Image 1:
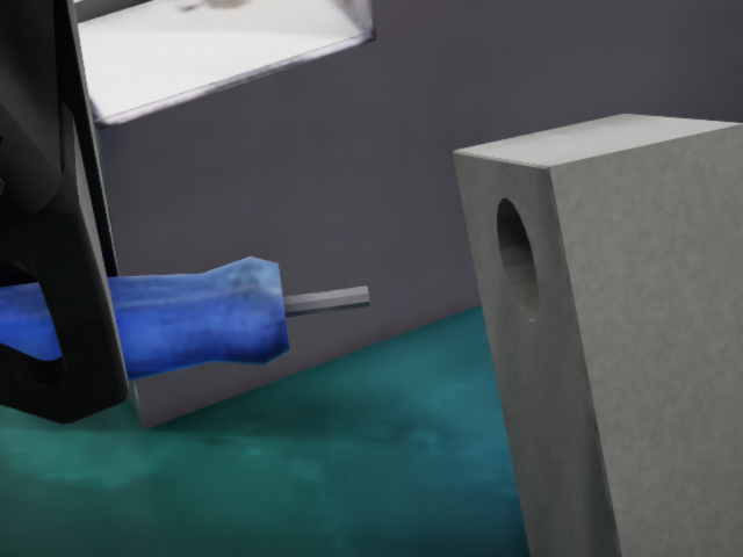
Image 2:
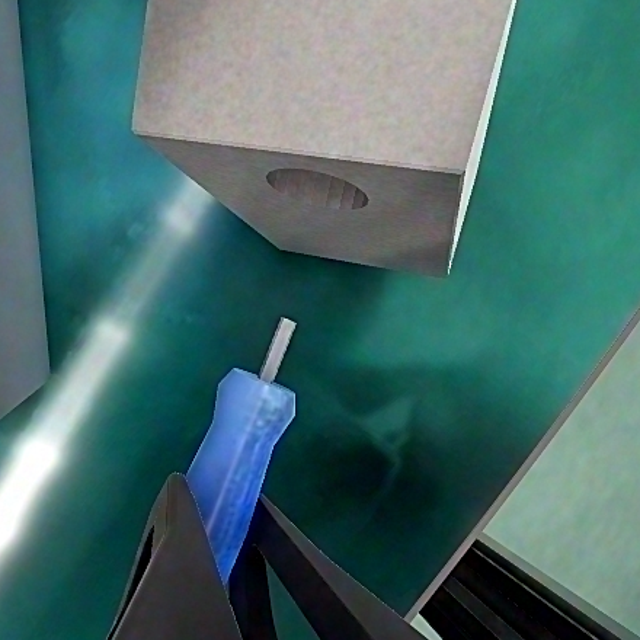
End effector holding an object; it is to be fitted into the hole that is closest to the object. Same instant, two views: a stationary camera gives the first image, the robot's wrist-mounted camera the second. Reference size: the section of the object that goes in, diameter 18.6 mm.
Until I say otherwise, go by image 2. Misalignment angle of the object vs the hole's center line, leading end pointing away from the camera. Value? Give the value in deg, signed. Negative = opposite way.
+1

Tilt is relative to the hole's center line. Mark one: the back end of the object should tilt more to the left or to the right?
right

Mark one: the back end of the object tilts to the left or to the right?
left

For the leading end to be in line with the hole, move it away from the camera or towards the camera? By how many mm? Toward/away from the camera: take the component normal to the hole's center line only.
0.6 mm towards

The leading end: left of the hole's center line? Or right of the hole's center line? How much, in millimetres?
0.2 mm left
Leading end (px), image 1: [368, 296]
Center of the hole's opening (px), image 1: [517, 259]
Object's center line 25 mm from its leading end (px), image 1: [236, 313]
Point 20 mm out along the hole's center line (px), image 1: [416, 282]
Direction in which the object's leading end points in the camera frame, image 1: [0.99, -0.13, 0.04]
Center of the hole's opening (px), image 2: [317, 190]
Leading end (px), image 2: [289, 320]
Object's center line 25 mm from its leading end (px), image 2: [251, 413]
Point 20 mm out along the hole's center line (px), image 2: [298, 280]
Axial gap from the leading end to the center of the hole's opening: 29.6 mm
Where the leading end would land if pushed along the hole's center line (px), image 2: [316, 191]
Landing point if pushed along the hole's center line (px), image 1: [517, 262]

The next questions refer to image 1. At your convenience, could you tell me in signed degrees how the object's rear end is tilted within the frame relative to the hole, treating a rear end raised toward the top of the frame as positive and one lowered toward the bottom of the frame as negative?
+5°

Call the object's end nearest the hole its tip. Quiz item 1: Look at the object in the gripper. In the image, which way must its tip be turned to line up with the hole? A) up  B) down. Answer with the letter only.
A
